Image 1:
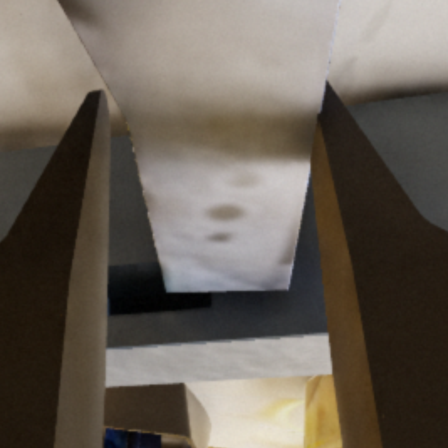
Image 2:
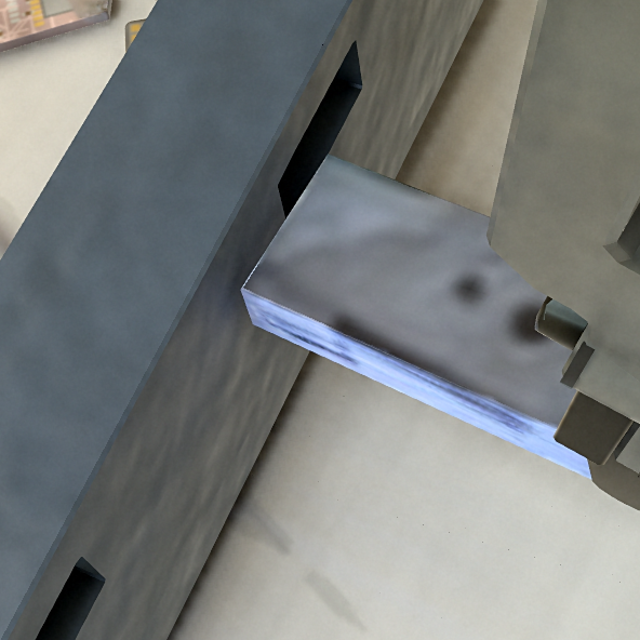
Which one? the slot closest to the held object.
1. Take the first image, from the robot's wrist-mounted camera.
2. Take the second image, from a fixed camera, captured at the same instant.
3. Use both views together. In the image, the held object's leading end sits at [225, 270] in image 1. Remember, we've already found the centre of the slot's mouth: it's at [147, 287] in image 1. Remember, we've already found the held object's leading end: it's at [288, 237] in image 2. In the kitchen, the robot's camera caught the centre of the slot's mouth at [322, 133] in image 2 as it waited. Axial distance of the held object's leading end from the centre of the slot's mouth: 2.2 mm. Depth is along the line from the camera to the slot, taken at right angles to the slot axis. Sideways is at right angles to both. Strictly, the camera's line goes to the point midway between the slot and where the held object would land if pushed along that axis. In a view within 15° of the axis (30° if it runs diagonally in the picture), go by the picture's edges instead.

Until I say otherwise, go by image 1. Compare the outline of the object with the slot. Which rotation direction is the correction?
Counterclockwise
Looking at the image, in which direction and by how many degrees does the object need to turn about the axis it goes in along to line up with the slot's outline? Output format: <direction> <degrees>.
counterclockwise 1.8
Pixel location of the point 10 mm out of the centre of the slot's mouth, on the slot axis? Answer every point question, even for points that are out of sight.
[134, 265]
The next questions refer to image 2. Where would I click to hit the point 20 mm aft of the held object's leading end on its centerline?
[425, 291]
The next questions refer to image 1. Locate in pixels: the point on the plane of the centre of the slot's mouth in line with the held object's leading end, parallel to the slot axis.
[226, 275]
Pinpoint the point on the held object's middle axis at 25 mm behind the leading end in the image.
[218, 213]
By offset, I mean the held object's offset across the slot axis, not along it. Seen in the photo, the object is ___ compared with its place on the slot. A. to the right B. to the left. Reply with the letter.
A
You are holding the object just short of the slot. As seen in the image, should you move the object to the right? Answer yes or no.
No
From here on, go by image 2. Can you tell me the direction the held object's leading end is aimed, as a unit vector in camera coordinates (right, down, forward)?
[-0.84, -0.39, 0.38]
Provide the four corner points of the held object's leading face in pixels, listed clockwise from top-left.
[327, 150], [337, 192], [249, 324], [235, 286]
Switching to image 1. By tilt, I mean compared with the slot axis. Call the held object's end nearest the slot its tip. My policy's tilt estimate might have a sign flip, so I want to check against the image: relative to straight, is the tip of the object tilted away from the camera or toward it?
The tip is tilted away from the camera.
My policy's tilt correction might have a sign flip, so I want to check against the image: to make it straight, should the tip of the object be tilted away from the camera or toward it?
The tip should be tilted toward the camera.
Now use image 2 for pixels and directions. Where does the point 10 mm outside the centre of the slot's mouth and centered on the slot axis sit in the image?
[391, 153]
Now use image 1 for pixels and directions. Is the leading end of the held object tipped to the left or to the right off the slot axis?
Left
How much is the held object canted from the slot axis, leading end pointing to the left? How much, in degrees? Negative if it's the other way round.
3.8
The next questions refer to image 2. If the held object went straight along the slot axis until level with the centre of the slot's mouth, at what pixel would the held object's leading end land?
[273, 232]
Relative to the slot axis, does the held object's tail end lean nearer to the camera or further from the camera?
Nearer
